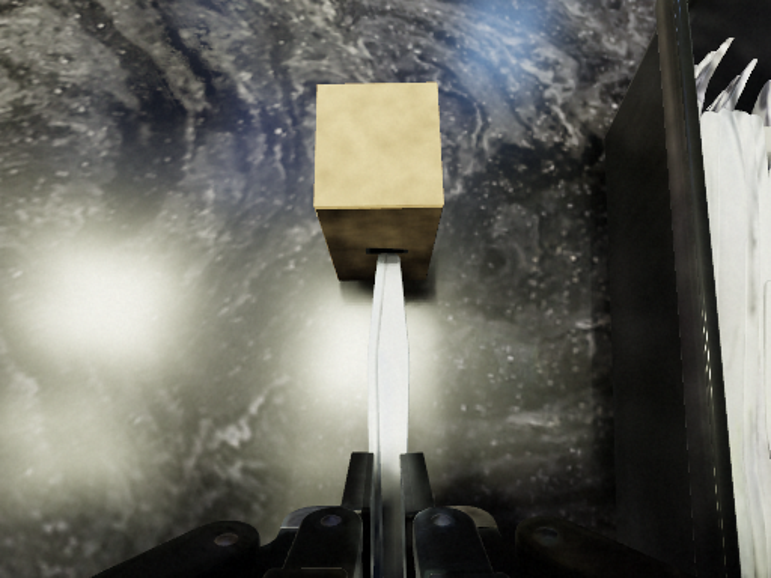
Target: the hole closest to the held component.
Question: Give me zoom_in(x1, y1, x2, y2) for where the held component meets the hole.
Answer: zoom_in(310, 210, 470, 370)
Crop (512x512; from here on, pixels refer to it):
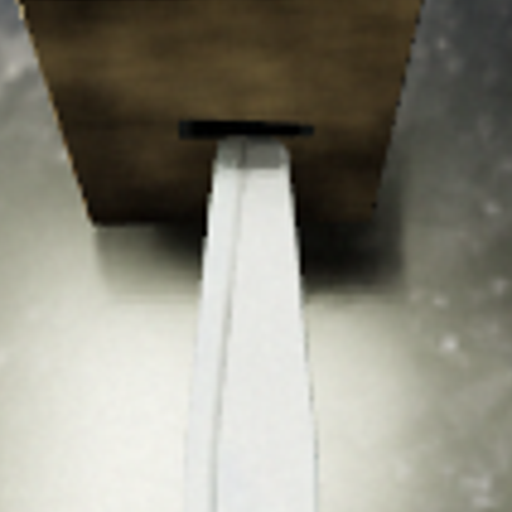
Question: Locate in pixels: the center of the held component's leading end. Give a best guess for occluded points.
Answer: (252, 138)
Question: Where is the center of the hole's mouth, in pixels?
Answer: (246, 128)
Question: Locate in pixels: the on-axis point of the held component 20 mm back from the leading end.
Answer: (250, 315)
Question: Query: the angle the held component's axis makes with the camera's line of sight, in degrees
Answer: 60.4
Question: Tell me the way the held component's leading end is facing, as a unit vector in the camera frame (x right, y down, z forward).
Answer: [0.01, -0.90, 0.43]
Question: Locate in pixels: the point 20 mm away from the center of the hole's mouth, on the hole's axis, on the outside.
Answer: (249, 314)
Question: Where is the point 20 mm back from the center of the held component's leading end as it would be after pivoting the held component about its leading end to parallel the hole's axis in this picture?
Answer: (255, 324)
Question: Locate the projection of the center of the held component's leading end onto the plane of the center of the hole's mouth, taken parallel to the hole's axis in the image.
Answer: (252, 131)
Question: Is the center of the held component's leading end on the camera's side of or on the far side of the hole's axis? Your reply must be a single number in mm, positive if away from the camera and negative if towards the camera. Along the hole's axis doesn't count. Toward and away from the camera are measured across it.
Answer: 0.8
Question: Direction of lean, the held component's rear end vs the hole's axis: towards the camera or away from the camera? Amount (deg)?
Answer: 8.9 deg towards
